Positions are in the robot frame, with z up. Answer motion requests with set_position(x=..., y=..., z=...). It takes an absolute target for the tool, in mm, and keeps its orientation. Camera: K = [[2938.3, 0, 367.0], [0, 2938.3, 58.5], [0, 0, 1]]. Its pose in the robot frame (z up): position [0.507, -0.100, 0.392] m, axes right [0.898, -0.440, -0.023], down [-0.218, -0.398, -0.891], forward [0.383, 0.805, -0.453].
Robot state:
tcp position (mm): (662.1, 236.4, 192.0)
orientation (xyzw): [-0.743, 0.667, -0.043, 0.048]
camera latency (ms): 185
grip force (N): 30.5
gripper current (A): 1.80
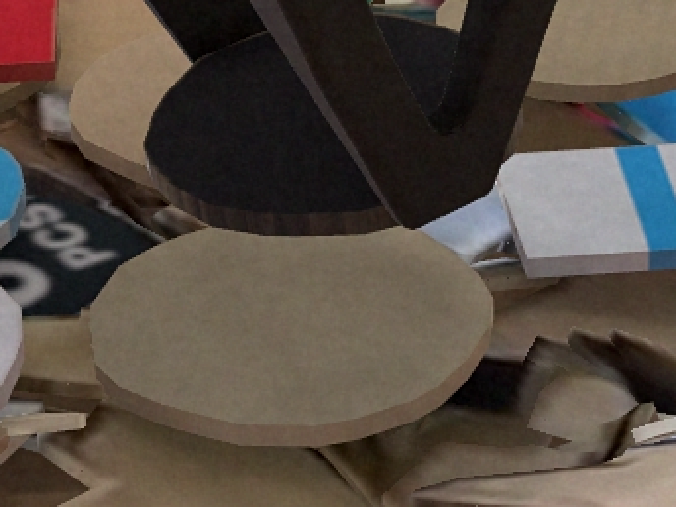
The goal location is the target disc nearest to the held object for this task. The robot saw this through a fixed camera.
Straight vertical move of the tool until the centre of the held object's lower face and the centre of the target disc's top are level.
set_position(x=662.1, y=236.4, z=160.1)
